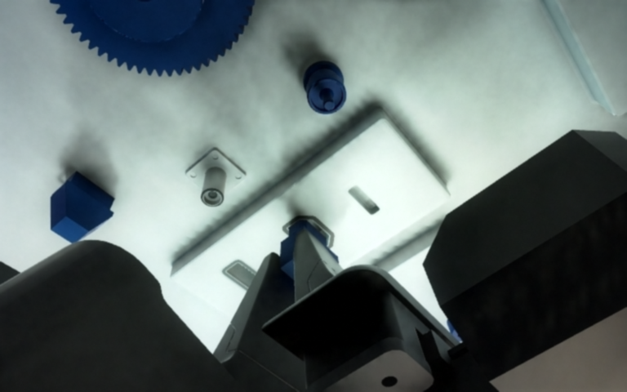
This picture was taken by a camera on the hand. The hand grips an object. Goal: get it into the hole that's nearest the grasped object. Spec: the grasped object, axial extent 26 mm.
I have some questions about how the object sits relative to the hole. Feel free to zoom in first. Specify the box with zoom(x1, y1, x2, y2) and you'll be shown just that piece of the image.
zoom(260, 180, 360, 280)
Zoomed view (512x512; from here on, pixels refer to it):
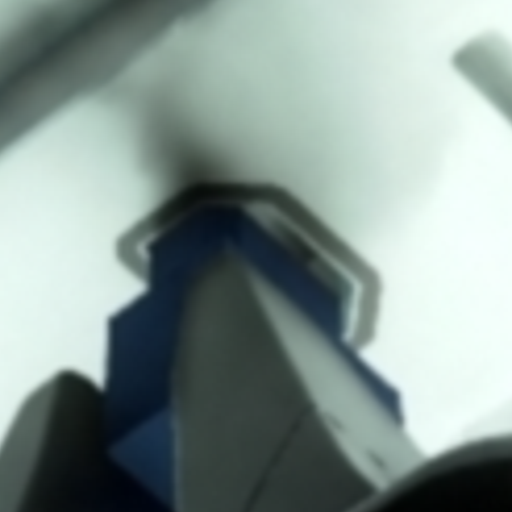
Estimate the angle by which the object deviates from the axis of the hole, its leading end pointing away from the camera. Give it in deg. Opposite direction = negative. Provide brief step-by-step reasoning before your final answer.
If it were straight, the object would be seen about 40° from end-on
It's seen about 37° from end-on
Its rear end leans 40 - 37 = 3° toward the camera, so its leading end points away from the camera
So: 3
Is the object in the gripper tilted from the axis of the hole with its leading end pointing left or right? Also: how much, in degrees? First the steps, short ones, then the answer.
Leading end at (253, 278)
10 mm back along its center line: (255, 355)
If it were straight, that would be at (262, 360)
The difference has a component of 5.9 px left
At about 12.8 px/mm, that's 5.9 / 12.8 = 0.5 mm
Its rear end leans asin(0.5 / 10) = 3° that way, so its leading end points right
So: Right, 3 deg
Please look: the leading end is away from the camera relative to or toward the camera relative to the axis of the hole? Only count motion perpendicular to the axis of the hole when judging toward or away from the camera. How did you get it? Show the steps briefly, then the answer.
Leading end at (253, 278), hole at (263, 279)
Gap along the axis ≈ 1.8 mm
Pushed straight in, it lands at (252, 265)
Its miss has a component of 15.8 px toward the camera
Scale that way ≈ 9.36 px/mm
Offset = 15.8 / 9.36 = 1.7 mm
So: Toward
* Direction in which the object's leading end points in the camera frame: [-0.02, -0.53, 0.85]
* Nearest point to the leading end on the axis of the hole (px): (264, 293)
